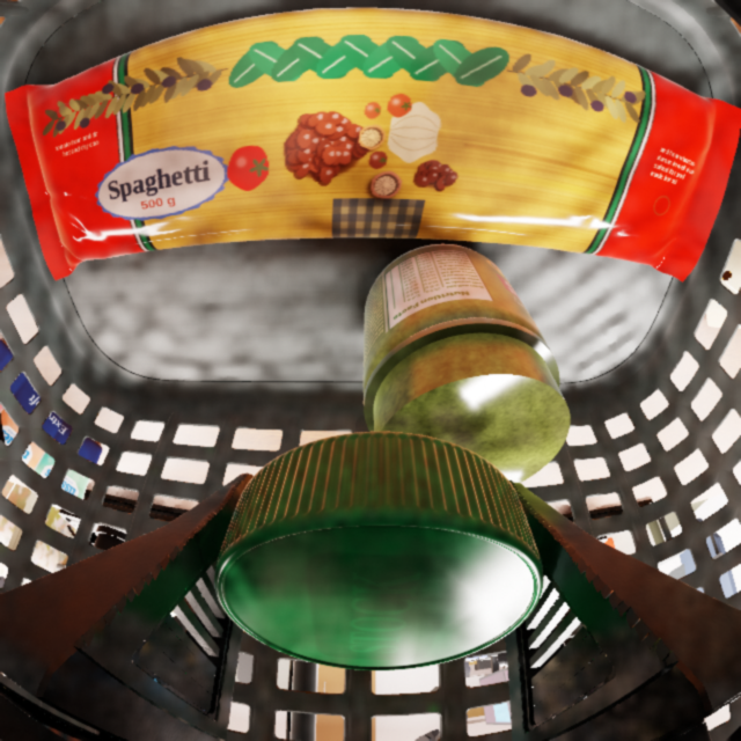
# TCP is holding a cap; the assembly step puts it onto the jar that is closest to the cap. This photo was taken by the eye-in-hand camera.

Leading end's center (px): (378, 547)
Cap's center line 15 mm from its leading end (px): (378, 602)
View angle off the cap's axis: 53 degrees
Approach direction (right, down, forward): [0.00, -0.65, 0.76]
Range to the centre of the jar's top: 10.9 cm
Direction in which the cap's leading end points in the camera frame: [0.02, -0.42, 0.91]
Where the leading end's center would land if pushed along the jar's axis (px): (377, 447)
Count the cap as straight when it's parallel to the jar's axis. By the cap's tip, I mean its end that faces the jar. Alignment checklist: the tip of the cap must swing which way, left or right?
right
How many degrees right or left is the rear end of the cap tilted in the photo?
2° right.
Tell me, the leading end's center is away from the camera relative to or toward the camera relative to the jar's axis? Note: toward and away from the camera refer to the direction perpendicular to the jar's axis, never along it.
Toward
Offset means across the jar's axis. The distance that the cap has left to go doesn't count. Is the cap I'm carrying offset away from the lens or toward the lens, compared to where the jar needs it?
It's offset toward the lens.
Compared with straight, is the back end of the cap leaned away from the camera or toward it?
Toward the camera
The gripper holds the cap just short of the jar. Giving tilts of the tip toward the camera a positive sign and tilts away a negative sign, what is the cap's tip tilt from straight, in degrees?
-16°
